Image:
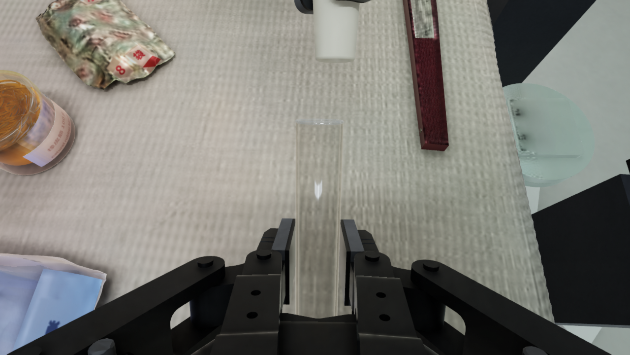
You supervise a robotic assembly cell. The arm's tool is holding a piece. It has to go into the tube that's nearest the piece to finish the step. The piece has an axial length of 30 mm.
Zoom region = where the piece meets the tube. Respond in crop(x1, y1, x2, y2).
crop(230, 0, 410, 180)
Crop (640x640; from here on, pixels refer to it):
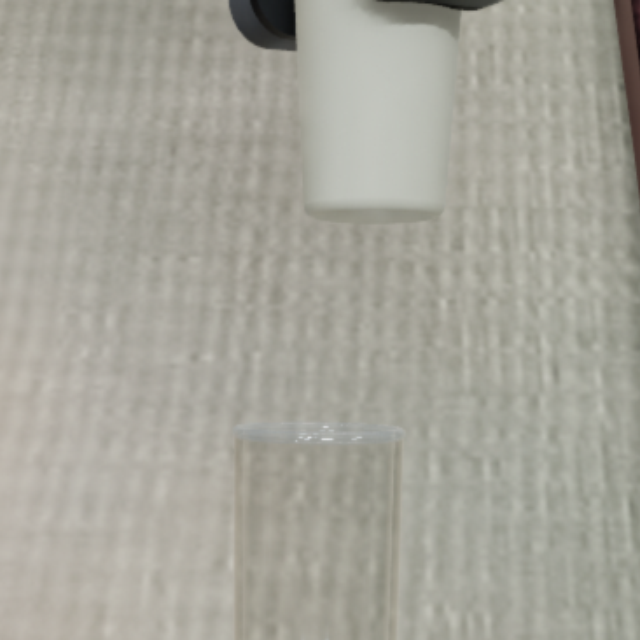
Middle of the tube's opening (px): [318, 427]
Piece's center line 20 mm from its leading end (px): [377, 29]
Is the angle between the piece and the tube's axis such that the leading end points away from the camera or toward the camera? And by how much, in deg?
0 degrees
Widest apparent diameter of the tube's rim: 150 px
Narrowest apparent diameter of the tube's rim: 10 px
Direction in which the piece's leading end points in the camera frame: [-0.01, 0.97, 0.23]
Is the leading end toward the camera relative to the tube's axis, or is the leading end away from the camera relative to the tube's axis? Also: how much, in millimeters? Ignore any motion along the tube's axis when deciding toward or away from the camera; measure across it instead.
Can't tell exactly from this view: somewhere between 1.0 mm toward and 11.0 mm away. I'd look again from closer, or from another side.
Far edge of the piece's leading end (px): [372, 225]
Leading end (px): [373, 217]
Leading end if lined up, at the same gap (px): [322, 213]
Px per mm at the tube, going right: 8.5
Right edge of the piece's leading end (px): [444, 218]
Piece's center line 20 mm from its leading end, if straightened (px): [379, 29]
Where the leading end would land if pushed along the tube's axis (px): [368, 425]
